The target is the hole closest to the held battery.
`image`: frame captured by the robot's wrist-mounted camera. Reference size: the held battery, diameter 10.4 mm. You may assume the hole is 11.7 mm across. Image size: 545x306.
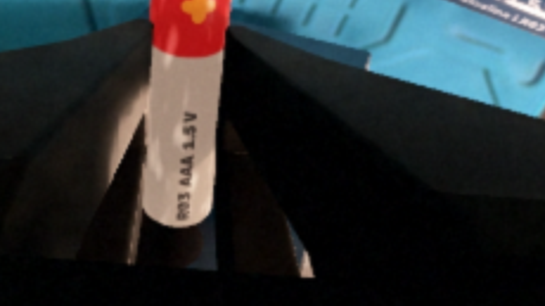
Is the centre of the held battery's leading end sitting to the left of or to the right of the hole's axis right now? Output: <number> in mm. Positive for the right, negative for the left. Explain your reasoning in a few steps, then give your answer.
Leading end at (176, 204), hole at (162, 240)
Gap along the axis ≈ 2.6 mm
Pushed straight in, it lands at (175, 217)
Its miss has a component of 11.3 px to the right
Scale that way ≈ 6.81 px/mm
Offset = 11.3 / 6.81 = 1.7 mm
Final answer: 1.7
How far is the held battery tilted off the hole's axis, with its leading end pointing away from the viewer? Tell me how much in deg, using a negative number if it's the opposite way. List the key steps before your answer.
If it were straight, the held battery would be seen about 48° from end-on
It's seen about 48° from end-on
Its rear end leans 48 - 48 = 0°
Final answer: 0
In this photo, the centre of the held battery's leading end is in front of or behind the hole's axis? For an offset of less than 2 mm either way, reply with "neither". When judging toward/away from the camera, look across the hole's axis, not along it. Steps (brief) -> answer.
Leading end at (176, 204), hole at (162, 240)
Gap along the axis ≈ 2.6 mm
Pushed straight in, it lands at (175, 217)
Its miss has a component of 23.1 px away from the viewer
Scale that way ≈ 4.97 px/mm
Offset = 23.1 / 4.97 = 4.6 mm
Final answer: behind
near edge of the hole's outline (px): (160, 271)
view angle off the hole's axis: 46 degrees
